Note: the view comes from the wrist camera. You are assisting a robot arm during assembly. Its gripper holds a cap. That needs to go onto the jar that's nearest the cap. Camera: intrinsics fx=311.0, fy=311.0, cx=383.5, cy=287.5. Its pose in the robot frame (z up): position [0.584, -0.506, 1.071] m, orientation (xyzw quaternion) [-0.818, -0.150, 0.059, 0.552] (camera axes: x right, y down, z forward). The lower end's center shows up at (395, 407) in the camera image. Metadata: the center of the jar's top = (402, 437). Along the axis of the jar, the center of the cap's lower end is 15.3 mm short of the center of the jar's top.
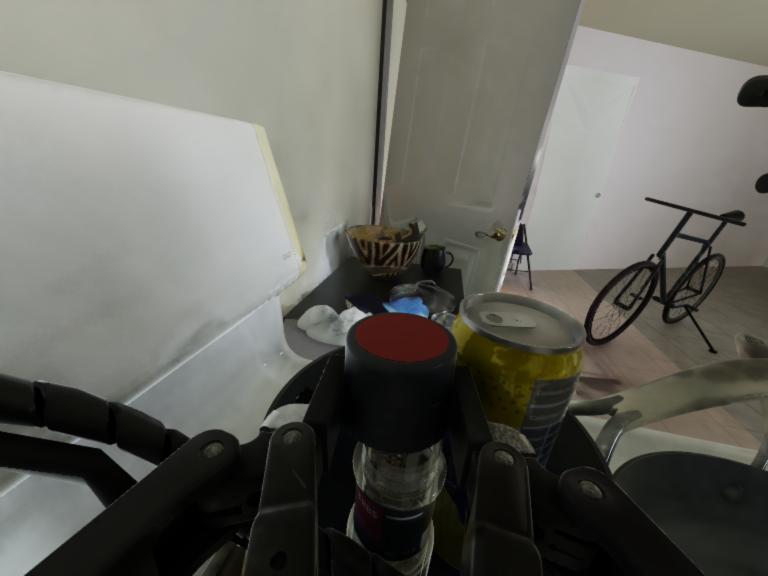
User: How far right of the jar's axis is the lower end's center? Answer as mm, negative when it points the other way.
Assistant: -4.3
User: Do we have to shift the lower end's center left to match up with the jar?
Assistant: no
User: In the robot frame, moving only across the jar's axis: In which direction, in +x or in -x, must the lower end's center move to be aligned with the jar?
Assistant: +x
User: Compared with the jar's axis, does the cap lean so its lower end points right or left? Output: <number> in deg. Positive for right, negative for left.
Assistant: 1
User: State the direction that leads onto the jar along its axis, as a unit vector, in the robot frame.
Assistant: [0.00, 0.00, -1.00]
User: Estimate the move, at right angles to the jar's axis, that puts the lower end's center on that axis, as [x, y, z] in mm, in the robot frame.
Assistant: [4.2, 0.9, 0.0]
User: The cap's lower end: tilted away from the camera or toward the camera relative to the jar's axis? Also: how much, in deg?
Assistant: 1° toward
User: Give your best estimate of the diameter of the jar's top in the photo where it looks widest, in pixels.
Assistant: 79
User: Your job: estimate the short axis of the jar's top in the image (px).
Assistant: 64
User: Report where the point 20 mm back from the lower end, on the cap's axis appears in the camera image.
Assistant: (399, 366)
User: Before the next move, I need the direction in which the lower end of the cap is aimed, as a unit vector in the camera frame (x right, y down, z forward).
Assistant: [-0.06, 0.93, 0.36]
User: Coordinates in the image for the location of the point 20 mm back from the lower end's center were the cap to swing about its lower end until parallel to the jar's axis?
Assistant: (399, 367)
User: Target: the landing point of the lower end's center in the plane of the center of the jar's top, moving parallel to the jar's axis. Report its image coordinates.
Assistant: (392, 435)
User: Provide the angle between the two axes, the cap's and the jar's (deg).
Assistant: 1
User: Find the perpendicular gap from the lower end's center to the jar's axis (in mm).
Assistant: 4.3
